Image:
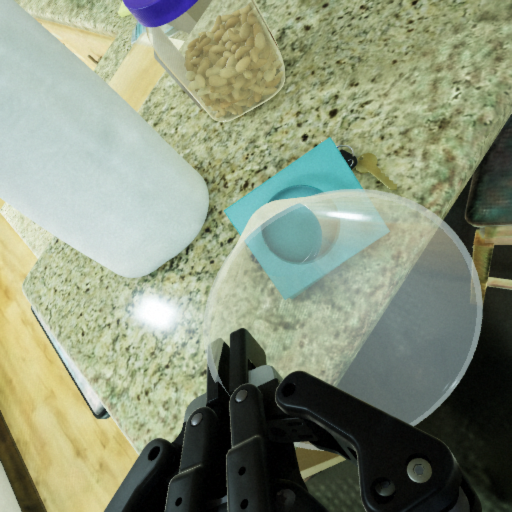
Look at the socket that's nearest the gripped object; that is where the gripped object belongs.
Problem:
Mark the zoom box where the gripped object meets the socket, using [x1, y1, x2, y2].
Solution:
[160, 170, 370, 380]
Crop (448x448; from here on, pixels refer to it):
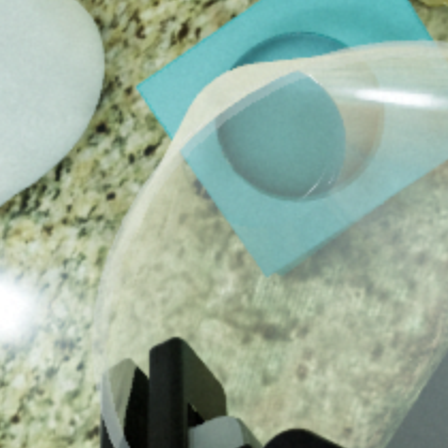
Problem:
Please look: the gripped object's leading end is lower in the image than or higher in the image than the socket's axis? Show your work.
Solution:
Leading end at (261, 145), socket at (299, 118)
Gap along the axis ≈ 4.4 mm
Pushed straight in, it lands at (261, 144)
Its miss has a component of 26.4 px down in the image
Scale that way ≈ 2.42 px/mm
Offset = 26.4 / 2.42 = 10.9 mm
=> Lower
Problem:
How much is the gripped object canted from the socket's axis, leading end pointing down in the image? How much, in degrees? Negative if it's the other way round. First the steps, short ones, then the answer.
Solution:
Leading end at (261, 145)
50 mm back along its center line: (280, 173)
If it were straight, that would be at (270, 159)
The difference has a component of 14.4 px down in the image
At about 2.86 px/mm, that's 14.4 / 2.86 = 5.0 mm
Its tail end leans asin(5.0 / 50) = 6° that way, so its leading end points up in the image
=> -6
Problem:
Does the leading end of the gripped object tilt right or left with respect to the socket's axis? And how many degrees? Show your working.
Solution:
Leading end at (261, 145)
50 mm back along its center line: (280, 173)
If it were straight, that would be at (270, 159)
The difference has a component of 11.0 px right
At about 2.88 px/mm, that's 11.0 / 2.88 = 3.8 mm
Its tail end leans asin(3.8 / 50) = 4° that way, so its leading end points left
=> Left, 4°
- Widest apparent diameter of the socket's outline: 171 px
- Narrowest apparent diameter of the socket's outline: 168 px
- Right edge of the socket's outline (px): (385, 118)
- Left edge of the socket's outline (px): (214, 118)
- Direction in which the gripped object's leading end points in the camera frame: [-0.06, -0.24, 0.97]
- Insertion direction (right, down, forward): [0.01, -0.14, 0.99]
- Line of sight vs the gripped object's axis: 14°
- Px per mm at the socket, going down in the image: 2.4
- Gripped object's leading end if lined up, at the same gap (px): (300, 118)
